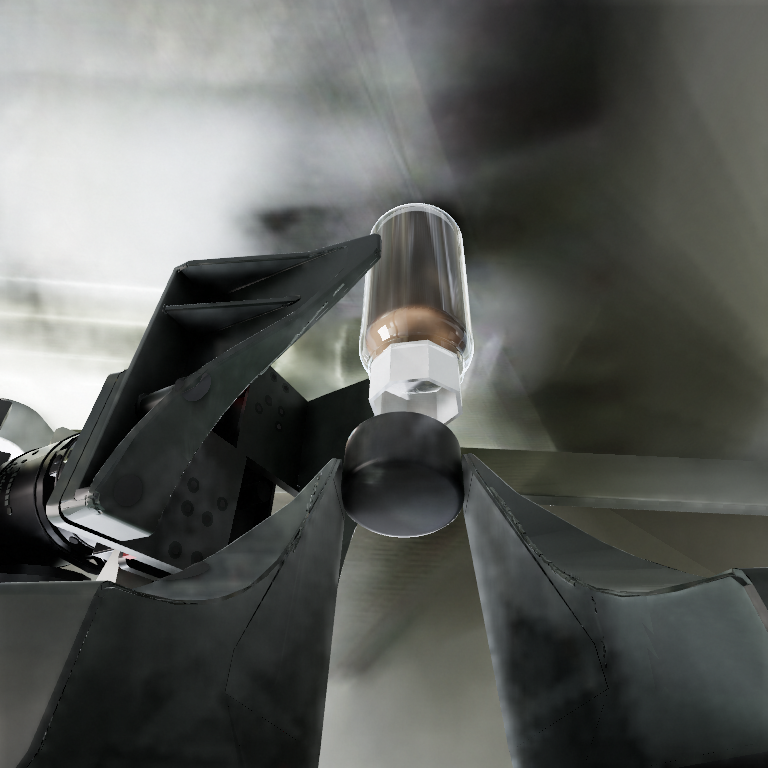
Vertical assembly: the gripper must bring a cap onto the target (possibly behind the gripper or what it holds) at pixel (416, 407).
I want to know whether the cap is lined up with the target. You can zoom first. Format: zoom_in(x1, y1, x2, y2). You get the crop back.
zoom_in(300, 320, 520, 540)
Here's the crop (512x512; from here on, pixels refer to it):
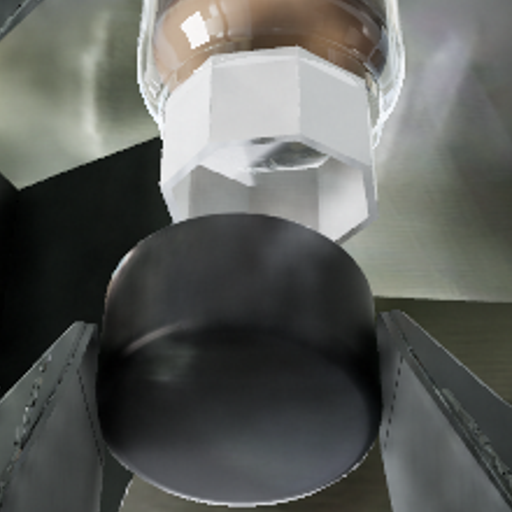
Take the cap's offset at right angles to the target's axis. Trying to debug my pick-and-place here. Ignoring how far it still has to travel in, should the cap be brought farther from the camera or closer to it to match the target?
Closer
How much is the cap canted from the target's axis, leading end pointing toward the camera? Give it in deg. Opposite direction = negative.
-14
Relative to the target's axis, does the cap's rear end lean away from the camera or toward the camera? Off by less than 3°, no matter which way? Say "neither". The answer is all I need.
Toward
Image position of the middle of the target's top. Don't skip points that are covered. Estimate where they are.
(271, 204)
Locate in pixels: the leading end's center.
(239, 311)
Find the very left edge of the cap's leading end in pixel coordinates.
(106, 310)
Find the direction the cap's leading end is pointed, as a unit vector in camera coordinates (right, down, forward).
[0.05, -0.61, 0.79]
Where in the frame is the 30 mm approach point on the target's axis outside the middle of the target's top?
(272, 402)
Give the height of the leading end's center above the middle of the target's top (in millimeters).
13.4 mm
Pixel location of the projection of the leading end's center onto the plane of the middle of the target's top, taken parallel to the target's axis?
(240, 230)
